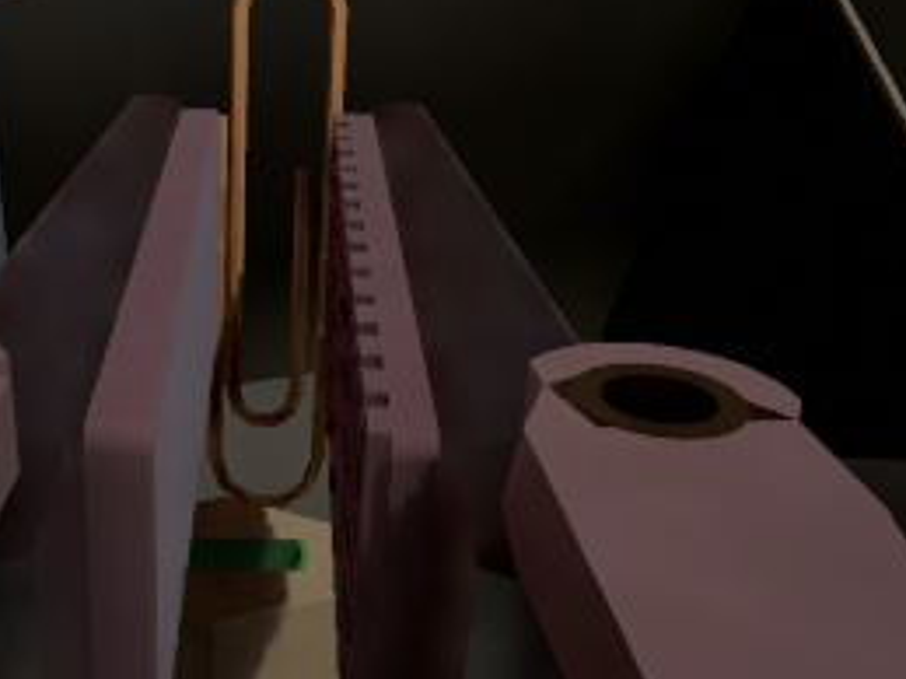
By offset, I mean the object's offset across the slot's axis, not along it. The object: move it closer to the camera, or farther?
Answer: Farther
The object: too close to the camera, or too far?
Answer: Too close
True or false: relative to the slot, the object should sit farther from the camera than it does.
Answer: True
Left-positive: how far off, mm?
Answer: -4.1 mm
